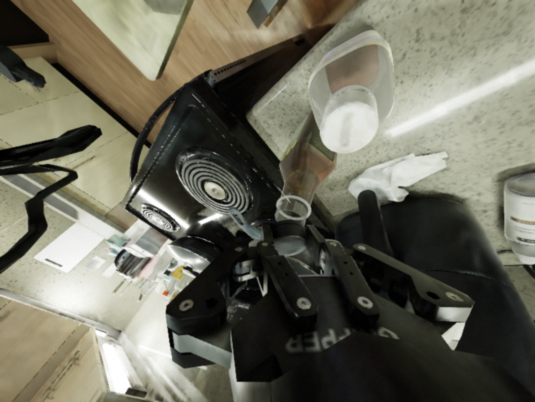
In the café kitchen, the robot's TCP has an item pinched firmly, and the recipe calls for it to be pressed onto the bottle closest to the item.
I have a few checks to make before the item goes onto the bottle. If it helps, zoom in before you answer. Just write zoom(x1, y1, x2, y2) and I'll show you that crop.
zoom(240, 160, 340, 260)
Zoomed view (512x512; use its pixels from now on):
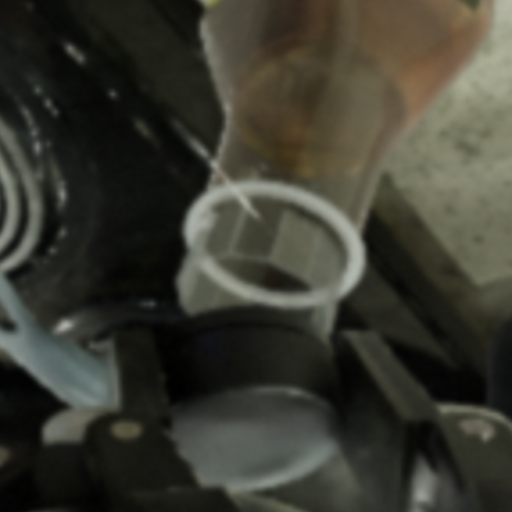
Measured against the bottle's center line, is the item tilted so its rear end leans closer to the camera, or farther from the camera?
closer
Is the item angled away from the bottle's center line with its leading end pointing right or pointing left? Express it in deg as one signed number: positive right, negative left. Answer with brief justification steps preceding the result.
Leading end at (234, 364)
10 mm back along its center line: (240, 407)
If it were straight, that would be at (221, 406)
The difference has a component of 19.1 px right
At about 5.33 px/mm, that's 19.1 / 5.33 = 3.6 mm
Its rear end leans asin(3.6 / 10) = 21° that way, so its leading end points left
=> -21
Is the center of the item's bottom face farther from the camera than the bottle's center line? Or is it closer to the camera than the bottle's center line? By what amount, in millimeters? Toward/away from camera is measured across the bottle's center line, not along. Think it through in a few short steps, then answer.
Leading end at (234, 364), bottle at (252, 306)
Gap along the axis ≈ 13.1 mm
Pushed straight on, it lands at (250, 312)
Its miss has a component of 7.1 px farther from the camera
Scale that way ≈ 2.85 px/mm
Offset = 7.1 / 2.85 = 2.5 mm
=> 2.5 mm farther
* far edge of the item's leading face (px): (220, 417)
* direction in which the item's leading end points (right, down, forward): [-0.05, -0.70, 0.71]
